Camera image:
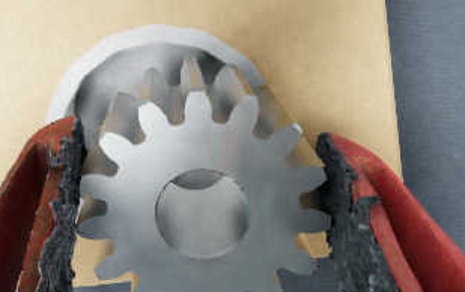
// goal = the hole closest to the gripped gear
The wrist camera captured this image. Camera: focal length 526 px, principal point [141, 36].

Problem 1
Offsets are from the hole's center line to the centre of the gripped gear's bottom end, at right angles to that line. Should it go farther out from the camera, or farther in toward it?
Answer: Farther in toward the camera, 2.4 mm.

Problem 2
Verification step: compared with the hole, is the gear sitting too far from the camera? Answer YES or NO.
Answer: YES

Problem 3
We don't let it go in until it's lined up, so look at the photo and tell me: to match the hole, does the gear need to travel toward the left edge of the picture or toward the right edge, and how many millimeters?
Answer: Toward the left edge, 6.7 mm

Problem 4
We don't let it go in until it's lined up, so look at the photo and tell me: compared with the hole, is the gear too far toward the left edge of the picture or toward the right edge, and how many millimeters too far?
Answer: Toward the right edge, 6.7 mm
